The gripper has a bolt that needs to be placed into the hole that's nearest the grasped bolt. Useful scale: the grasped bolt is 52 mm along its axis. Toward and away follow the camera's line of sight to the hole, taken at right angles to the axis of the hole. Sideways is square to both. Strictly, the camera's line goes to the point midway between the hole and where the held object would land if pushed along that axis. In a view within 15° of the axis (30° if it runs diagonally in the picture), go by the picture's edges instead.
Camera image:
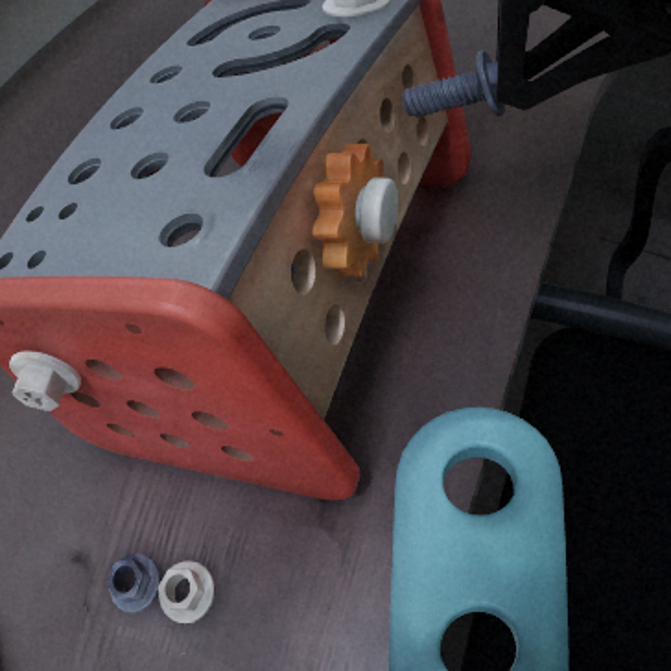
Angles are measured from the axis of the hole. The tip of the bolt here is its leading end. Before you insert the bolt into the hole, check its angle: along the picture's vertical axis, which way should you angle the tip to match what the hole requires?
Up
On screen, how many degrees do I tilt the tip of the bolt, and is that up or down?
13°, up
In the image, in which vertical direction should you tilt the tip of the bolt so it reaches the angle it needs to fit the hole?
Up
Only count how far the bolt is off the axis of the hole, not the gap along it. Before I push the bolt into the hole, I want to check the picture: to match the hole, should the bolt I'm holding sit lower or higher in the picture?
lower
